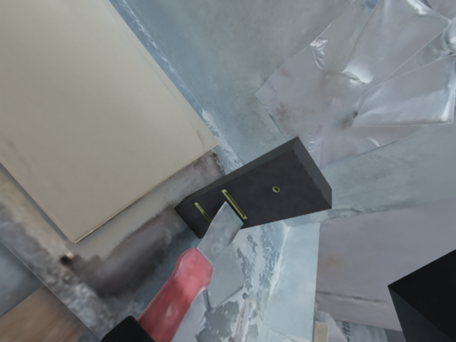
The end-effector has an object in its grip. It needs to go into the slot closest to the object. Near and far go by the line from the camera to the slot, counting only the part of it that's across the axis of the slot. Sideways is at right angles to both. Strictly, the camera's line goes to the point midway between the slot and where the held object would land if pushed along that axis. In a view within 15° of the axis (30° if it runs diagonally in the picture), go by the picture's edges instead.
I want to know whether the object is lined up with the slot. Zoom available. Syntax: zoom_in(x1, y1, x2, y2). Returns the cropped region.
zoom_in(120, 150, 300, 330)
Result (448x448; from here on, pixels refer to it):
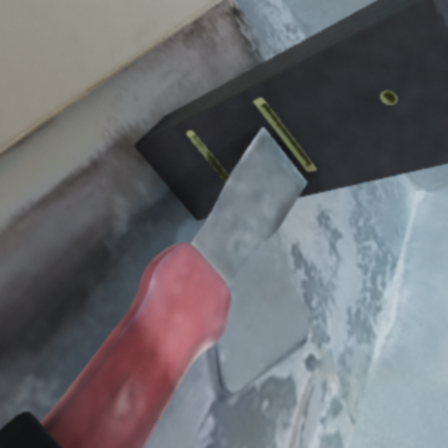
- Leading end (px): [285, 154]
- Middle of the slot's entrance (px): [285, 135]
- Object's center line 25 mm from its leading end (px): [255, 199]
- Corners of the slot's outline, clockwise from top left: [257, 106], [265, 102], [312, 164], [304, 167]
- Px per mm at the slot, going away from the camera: 1.7
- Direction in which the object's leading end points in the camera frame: [0.46, -0.47, 0.75]
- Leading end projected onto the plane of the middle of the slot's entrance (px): [290, 145]
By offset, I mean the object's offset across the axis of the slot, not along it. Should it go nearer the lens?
Yes
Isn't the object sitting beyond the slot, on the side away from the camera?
Yes
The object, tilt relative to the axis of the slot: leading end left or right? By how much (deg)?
1° right
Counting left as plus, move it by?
4 mm
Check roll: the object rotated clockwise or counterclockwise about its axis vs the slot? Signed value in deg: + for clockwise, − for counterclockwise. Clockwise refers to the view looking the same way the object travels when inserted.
-3
